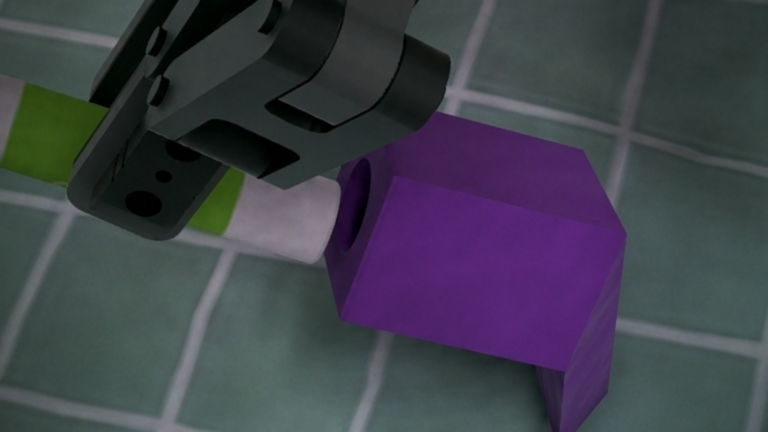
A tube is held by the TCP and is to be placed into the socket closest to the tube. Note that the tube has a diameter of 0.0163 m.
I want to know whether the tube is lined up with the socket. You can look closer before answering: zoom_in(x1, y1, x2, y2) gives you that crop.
zoom_in(180, 130, 390, 340)
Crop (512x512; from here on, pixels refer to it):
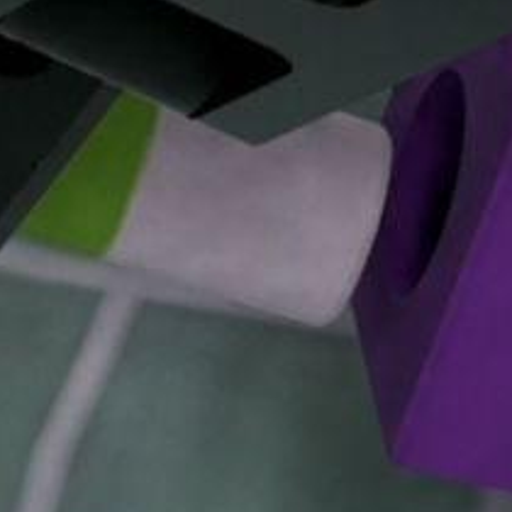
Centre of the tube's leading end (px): (357, 228)
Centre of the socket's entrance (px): (423, 184)
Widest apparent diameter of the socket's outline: 238 px
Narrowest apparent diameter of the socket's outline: 63 px
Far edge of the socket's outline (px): (392, 177)
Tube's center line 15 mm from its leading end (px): (175, 170)
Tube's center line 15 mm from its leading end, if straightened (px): (173, 183)
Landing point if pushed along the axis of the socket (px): (394, 236)
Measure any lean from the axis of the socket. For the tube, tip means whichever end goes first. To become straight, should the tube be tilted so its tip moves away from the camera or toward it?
It should be tilted so its tip moves away from the camera.
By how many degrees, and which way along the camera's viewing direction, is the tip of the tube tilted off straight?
3° toward the camera
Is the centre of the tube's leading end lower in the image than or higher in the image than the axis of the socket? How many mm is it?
4 mm lower
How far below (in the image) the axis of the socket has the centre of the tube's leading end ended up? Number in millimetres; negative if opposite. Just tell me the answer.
4
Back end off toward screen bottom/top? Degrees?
Toward screen top, 4°
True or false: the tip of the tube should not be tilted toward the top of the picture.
False
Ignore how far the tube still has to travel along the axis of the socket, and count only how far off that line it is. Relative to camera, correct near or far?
Near
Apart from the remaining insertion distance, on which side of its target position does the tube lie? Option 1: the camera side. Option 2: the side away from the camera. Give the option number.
2
